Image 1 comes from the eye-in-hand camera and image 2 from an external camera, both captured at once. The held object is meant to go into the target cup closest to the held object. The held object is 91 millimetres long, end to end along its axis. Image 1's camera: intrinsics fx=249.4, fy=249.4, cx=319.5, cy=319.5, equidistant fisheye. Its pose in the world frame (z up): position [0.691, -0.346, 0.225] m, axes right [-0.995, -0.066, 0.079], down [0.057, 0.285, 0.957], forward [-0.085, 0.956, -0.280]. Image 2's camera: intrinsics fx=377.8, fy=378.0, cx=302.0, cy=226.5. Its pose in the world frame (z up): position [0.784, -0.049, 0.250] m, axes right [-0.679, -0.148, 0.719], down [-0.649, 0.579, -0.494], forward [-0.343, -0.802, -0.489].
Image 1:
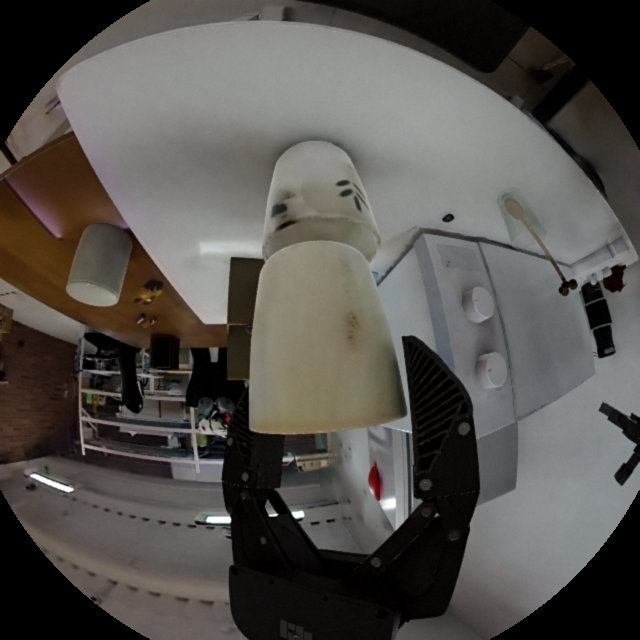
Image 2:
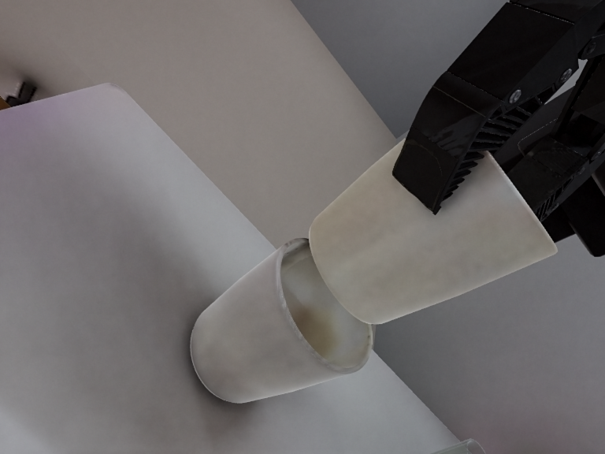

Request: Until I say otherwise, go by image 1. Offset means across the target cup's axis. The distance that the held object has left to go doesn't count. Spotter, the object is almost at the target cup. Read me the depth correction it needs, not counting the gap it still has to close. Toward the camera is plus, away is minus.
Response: -8.1 mm
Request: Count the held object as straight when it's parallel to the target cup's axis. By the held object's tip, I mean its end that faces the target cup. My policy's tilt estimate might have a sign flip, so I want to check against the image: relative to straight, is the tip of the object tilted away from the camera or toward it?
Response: The tip is tilted away from the camera.
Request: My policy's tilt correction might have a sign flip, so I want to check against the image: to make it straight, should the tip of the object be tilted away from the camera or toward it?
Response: The tip should be tilted toward the camera.
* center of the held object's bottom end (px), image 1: [314, 271]
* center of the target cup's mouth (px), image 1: [322, 254]
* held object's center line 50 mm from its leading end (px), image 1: [322, 349]
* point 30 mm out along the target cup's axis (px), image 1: [326, 294]
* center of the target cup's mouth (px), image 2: [329, 299]
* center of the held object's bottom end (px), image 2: [346, 270]
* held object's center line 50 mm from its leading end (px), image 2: [423, 222]
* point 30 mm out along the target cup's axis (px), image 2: [371, 276]
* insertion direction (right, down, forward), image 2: [-0.72, 0.49, 0.49]
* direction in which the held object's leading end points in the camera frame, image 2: [-0.73, 0.53, 0.43]
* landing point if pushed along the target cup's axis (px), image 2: [323, 283]
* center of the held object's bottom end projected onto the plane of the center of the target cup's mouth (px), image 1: [313, 248]
